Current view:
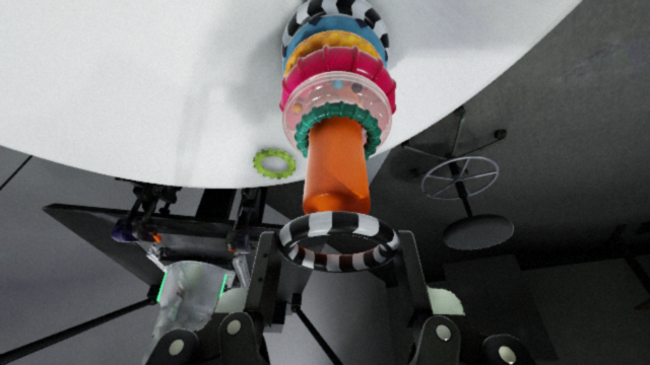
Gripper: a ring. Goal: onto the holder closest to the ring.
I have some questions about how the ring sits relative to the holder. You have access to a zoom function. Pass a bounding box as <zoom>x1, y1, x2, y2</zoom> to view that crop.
<zoom>230, 120, 420, 310</zoom>
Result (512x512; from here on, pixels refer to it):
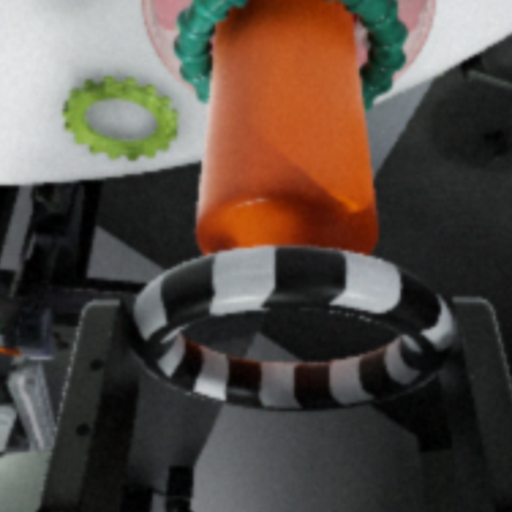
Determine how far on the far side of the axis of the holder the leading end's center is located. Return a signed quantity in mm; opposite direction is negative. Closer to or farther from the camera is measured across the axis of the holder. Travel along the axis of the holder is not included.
-9
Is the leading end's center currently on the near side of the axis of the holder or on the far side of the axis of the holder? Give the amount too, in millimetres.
Near side, 9 mm
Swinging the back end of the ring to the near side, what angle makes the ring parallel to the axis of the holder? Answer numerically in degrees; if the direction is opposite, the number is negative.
0
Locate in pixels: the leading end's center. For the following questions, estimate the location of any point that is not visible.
[287, 314]
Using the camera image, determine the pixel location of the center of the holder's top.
[286, 248]
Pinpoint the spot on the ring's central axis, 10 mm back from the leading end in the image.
[287, 365]
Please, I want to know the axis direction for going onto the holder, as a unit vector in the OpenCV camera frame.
[0.02, -0.81, 0.59]
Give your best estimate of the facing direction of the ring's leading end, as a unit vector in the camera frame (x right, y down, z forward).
[0.03, -0.81, 0.59]
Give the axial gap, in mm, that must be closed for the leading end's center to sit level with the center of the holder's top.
20 mm
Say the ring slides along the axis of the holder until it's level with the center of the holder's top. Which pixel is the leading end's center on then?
[286, 226]
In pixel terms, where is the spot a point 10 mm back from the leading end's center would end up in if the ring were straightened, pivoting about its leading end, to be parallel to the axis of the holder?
[287, 365]
